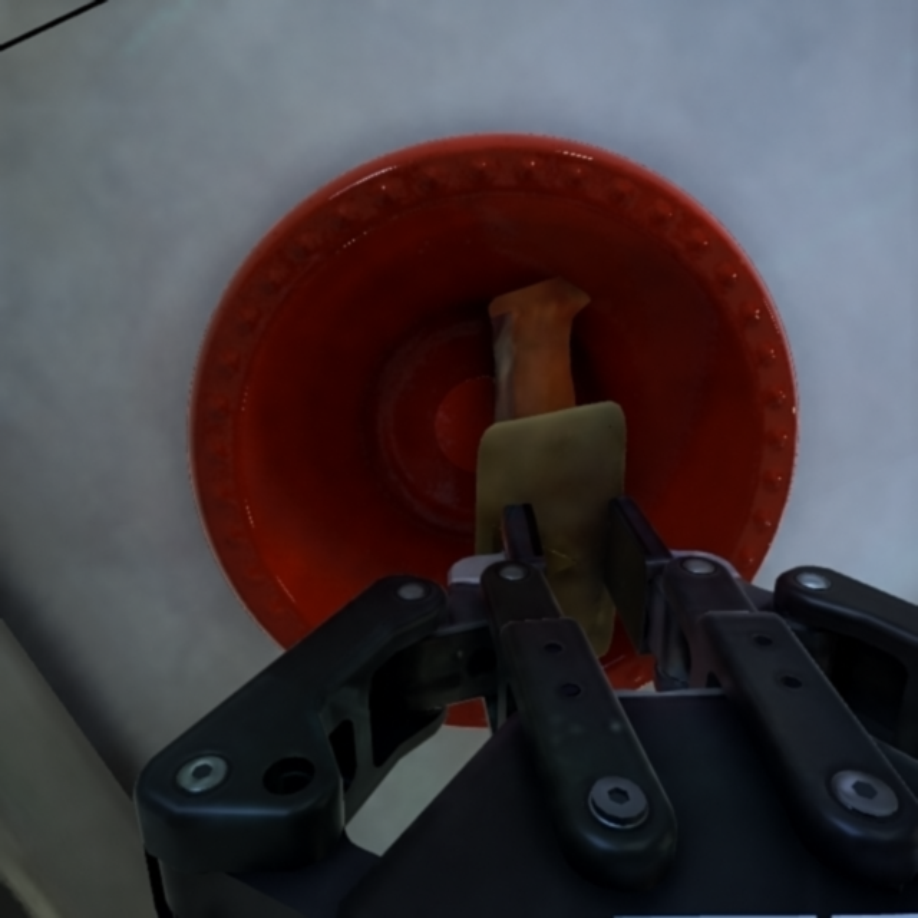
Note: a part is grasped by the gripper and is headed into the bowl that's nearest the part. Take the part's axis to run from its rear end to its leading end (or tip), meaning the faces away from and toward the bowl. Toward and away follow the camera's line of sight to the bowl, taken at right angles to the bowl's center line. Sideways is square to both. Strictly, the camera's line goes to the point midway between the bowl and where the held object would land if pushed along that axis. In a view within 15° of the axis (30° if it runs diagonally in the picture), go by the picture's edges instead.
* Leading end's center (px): [547, 536]
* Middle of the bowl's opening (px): [502, 464]
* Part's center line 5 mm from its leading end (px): [551, 545]
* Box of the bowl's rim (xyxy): [241, 197, 751, 689]
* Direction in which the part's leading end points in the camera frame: [-0.07, -0.31, 0.95]
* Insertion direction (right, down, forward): [-0.06, -0.25, 0.97]
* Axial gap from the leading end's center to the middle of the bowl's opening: 3.4 mm
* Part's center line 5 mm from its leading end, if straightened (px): [551, 544]
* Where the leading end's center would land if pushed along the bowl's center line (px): [545, 531]
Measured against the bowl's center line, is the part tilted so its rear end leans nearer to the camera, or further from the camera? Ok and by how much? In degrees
3° further
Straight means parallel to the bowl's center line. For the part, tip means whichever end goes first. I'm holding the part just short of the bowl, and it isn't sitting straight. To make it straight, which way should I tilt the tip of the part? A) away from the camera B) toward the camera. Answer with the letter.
A
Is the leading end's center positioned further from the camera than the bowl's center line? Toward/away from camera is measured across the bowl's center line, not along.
Yes
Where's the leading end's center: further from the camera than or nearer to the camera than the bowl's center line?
Further
